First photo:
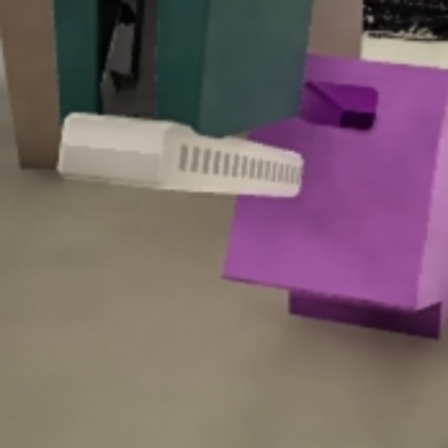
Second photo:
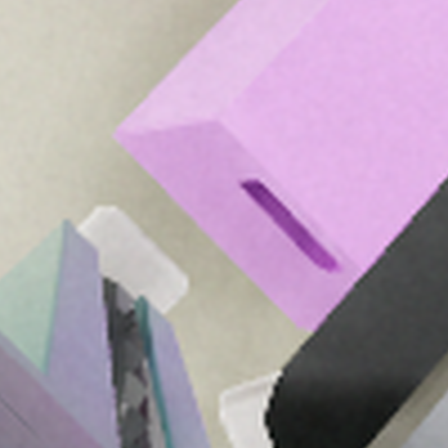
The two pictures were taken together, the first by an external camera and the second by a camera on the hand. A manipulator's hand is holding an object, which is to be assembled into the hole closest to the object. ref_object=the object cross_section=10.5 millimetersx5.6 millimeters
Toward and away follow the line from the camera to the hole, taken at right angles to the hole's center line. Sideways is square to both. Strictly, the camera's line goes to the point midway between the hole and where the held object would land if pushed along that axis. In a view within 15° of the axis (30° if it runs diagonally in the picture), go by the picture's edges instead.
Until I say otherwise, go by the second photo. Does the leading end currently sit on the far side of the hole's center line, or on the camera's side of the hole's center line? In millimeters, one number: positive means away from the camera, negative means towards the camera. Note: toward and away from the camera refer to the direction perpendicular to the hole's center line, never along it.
10
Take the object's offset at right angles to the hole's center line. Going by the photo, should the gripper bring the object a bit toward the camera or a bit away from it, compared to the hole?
A bit toward the camera, 10 mm.
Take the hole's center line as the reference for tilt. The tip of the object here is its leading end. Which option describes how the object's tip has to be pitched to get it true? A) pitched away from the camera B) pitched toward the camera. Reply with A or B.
A
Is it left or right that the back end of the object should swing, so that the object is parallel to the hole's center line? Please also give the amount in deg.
0 deg
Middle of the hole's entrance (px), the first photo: (338, 105)
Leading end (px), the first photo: (264, 172)
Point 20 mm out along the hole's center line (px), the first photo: (287, 64)
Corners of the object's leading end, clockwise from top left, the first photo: (229, 146), (306, 154), (301, 198), (223, 189)
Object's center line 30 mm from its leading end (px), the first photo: (128, 151)
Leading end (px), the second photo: (148, 242)
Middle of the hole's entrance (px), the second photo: (291, 226)
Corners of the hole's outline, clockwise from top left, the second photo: (235, 181), (259, 180), (348, 273), (321, 270)
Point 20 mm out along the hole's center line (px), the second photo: (132, 395)
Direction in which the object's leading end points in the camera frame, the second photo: [0.69, -0.72, 0.05]
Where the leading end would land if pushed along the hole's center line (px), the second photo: (205, 182)
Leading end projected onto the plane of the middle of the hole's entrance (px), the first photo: (286, 179)
